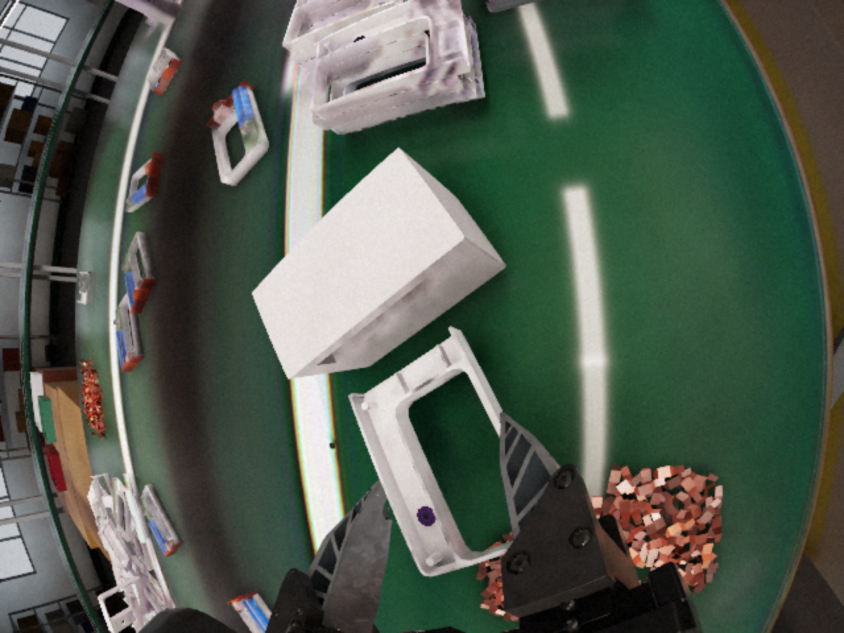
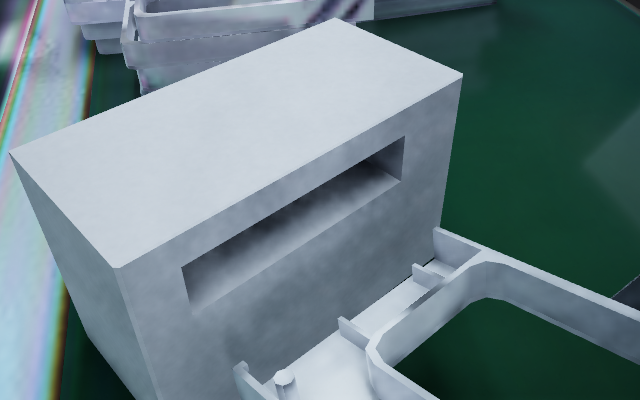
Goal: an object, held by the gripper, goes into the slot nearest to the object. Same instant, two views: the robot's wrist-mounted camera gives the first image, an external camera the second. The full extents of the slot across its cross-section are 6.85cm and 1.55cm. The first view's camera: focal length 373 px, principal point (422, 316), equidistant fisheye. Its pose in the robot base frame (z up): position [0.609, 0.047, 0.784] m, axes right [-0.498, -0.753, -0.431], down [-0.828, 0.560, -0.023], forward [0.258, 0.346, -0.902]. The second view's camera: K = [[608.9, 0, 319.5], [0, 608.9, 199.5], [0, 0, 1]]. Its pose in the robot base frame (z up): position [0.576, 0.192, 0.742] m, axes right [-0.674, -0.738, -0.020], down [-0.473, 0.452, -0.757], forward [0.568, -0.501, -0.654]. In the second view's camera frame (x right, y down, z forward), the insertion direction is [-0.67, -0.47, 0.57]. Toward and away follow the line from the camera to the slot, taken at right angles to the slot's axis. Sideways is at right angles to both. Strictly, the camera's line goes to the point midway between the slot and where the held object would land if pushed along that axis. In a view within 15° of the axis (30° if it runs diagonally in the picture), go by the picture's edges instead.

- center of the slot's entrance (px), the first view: (375, 325)
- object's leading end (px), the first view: (401, 365)
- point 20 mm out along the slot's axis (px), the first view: (397, 364)
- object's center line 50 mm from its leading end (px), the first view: (445, 463)
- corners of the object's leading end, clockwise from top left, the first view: (348, 395), (450, 326), (461, 331), (361, 396)
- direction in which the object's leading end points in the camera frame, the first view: [-0.39, -0.81, 0.45]
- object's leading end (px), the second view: (349, 307)
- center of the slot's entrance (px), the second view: (307, 217)
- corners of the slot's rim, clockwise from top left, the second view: (181, 267), (405, 135), (400, 181), (192, 315)
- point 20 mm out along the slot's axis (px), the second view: (367, 261)
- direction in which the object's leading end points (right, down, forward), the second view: [-0.65, -0.30, 0.70]
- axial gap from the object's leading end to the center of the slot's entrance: 19.2 mm
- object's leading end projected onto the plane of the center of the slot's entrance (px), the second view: (295, 263)
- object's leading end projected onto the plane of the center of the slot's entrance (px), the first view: (382, 331)
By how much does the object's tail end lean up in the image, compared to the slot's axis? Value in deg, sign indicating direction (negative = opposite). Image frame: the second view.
7
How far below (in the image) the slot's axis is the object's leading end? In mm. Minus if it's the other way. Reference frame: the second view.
10.6
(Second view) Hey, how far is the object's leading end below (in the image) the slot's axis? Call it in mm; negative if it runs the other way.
10.6
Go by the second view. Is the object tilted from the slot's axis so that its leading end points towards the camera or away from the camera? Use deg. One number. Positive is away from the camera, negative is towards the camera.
11
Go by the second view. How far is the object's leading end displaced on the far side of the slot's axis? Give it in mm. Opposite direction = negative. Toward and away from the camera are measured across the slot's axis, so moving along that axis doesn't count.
7.9
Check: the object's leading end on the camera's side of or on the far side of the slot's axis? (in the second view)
far side
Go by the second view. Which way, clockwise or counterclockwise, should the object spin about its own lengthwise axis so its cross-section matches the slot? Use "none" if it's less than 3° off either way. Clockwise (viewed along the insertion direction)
none
